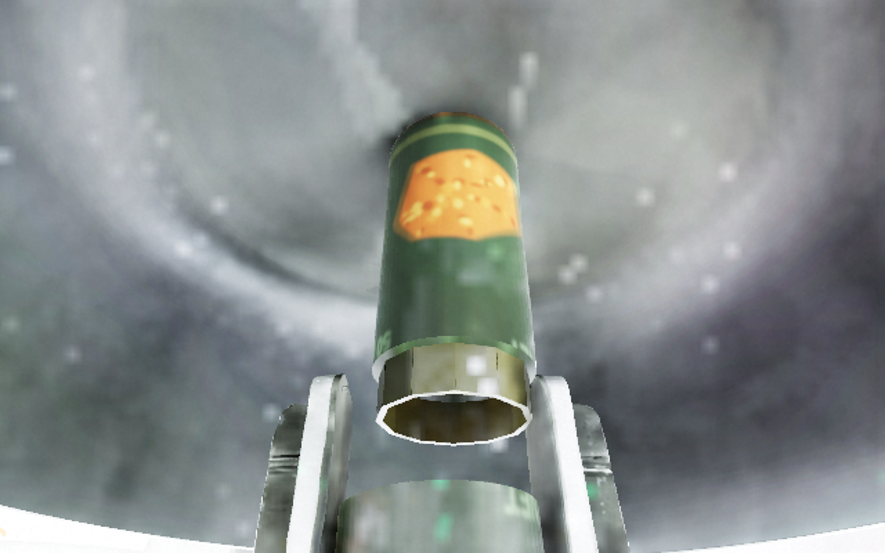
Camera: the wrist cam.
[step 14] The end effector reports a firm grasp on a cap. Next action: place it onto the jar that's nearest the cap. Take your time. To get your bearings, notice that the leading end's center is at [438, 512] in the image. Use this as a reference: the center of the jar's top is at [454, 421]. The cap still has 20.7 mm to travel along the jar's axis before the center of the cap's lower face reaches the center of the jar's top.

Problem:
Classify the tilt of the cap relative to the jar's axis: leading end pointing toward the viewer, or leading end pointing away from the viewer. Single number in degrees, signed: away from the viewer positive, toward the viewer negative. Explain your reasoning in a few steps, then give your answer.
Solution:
If it were straight, the cap would be seen about 79° from end-on
It's seen about 75° from end-on
Its back end leans 79 - 75 = 4° toward the viewer, so its leading end points away from the viewer
So: 4

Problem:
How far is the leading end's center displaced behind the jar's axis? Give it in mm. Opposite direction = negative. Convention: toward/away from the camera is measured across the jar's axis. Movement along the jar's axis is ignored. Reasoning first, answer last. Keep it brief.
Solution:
Leading end at [438, 512], jar at [454, 421]
Gap along the axis ≈ 20.7 mm
Pushed straight on, it lands at [440, 412]
Its miss has a component of 9.5 px toward the viewer
Scale that way ≈ 1.54 px/mm
Offset = 9.5 / 1.54 = 6.2 mm
So: -6.2

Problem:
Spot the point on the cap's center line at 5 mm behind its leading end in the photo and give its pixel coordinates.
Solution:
[439, 539]

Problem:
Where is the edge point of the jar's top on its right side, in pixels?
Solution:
[533, 422]

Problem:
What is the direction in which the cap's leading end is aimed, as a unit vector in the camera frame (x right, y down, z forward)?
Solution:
[-0.03, -0.79, 0.62]

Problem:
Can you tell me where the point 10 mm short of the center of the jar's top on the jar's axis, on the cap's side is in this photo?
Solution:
[454, 466]

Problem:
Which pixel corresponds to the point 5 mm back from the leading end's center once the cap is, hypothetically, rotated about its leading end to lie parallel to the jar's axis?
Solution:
[438, 539]

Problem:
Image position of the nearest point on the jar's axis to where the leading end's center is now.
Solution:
[454, 518]
